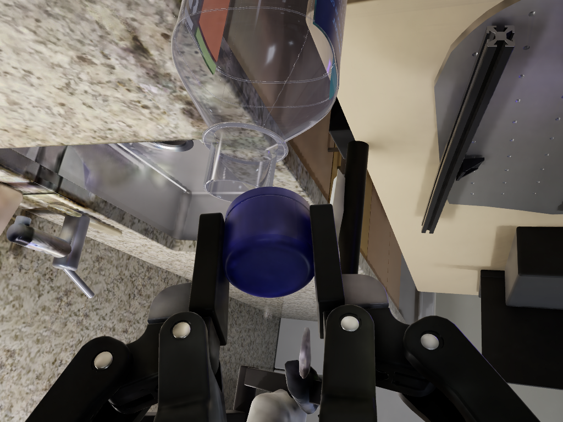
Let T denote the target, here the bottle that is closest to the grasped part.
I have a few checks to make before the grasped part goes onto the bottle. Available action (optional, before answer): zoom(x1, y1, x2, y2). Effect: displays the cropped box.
zoom(180, 120, 460, 400)
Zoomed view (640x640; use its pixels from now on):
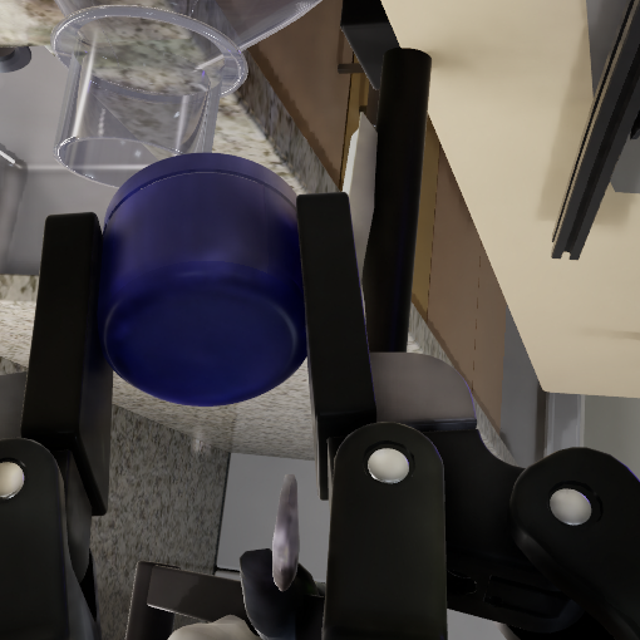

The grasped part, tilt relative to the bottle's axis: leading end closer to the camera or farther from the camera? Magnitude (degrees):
farther, 31°

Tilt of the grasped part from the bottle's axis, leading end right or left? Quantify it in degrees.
left, 4°

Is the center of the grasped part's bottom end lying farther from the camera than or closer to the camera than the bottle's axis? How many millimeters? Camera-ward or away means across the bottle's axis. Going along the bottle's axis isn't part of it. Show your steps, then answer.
Leading end at [205, 231], bottle at [130, 165]
Gap along the axis ≈ 11.1 mm
Pushed straight on, it lands at [215, 163]
Its miss has a component of 16.5 px closer to the camera
Scale that way ≈ 2.19 px/mm
Offset = 16.5 / 2.19 = 7.5 mm
=> closer, 7.5 mm

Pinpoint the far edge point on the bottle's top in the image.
[129, 190]

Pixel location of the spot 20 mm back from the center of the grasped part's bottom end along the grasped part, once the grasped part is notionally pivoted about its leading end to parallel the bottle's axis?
[186, 360]
